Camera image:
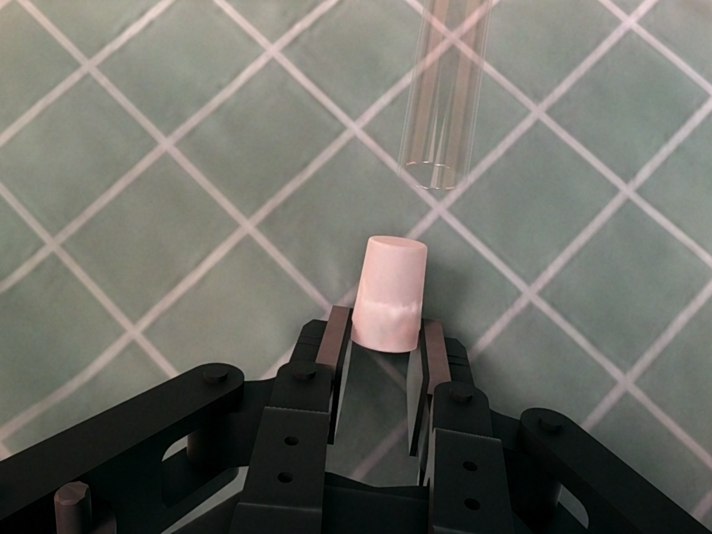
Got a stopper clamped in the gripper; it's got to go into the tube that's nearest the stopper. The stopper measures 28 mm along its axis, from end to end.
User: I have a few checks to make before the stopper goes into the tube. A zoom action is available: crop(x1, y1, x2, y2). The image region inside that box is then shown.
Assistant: crop(270, 30, 590, 350)
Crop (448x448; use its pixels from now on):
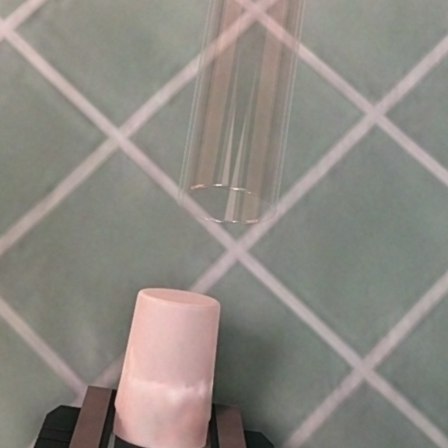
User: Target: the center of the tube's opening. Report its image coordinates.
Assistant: (226, 207)
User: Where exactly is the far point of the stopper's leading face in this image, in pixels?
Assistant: (181, 289)
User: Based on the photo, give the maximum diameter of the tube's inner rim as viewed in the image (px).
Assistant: 92 px
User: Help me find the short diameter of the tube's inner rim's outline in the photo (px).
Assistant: 33 px
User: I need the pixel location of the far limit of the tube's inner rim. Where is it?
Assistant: (222, 222)
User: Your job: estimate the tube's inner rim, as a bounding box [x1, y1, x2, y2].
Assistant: [180, 189, 271, 223]
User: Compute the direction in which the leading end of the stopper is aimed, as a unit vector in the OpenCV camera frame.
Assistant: [0.13, -0.97, -0.21]
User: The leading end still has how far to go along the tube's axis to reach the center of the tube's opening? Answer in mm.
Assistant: 19.9 mm
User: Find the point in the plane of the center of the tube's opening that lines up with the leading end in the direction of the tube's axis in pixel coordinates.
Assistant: (195, 198)
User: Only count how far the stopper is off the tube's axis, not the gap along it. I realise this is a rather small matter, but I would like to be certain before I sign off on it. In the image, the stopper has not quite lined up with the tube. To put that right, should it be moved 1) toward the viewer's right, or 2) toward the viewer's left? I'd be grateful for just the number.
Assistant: 1
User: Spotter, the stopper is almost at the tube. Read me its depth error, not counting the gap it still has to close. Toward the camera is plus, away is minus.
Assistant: +2.5 mm
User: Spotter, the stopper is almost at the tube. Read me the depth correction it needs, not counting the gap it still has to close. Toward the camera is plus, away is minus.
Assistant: -2.5 mm
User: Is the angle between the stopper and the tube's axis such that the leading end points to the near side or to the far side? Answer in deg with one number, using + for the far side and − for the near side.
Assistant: -24
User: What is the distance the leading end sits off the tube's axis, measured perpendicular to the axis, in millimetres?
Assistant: 6.7 mm
